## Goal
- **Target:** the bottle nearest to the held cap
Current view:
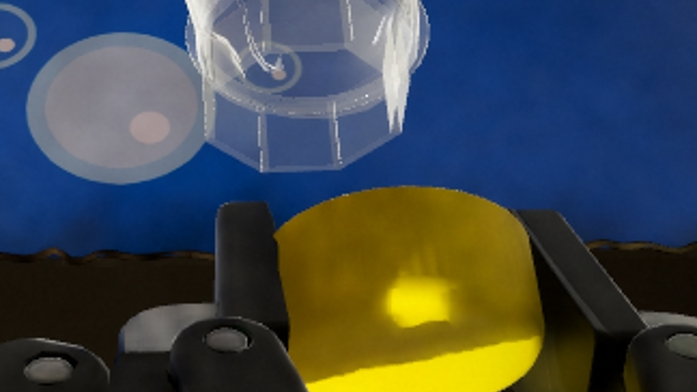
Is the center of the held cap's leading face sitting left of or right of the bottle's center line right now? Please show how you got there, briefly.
Leading end at (393, 257), bottle at (304, 112)
Gap along the axis ≈ 22.7 mm
Pushed straight on, it lands at (377, 123)
Its miss has a component of 71.3 px right
Scale that way ≈ 7.09 px/mm
Offset = 71.3 / 7.09 = 10.1 mm
Final answer: right
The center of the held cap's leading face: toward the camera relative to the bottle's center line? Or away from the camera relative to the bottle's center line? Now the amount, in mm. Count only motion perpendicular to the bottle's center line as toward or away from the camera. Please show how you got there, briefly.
Leading end at (393, 257), bottle at (304, 112)
Gap along the axis ≈ 22.7 mm
Pushed straight on, it lands at (377, 123)
Its miss has a component of 18.6 px away from the camera
Scale that way ≈ 4.35 px/mm
Offset = 18.6 / 4.35 = 4.3 mm
Final answer: 4.3 mm away
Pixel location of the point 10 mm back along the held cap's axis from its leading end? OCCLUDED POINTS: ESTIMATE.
(401, 323)
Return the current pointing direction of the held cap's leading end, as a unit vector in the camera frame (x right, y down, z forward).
[0.00, -0.85, 0.53]
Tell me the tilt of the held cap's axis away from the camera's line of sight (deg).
59
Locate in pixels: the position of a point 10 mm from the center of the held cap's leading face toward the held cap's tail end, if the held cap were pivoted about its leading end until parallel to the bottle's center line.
(401, 323)
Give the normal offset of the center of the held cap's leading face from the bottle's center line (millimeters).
10.9
